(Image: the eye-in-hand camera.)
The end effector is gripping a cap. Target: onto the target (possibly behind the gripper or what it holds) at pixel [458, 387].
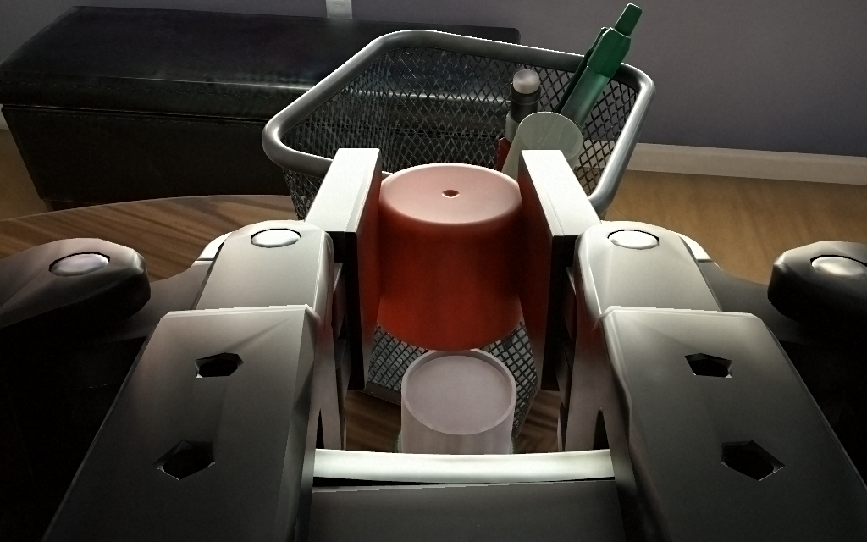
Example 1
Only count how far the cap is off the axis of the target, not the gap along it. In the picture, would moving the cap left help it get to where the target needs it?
No
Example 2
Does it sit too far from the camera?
No.
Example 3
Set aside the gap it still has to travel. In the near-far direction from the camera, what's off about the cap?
It's too near the camera.
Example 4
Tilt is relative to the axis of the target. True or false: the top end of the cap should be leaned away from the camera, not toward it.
False
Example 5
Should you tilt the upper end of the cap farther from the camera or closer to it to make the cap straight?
closer
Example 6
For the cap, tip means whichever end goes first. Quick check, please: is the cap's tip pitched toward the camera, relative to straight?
Yes
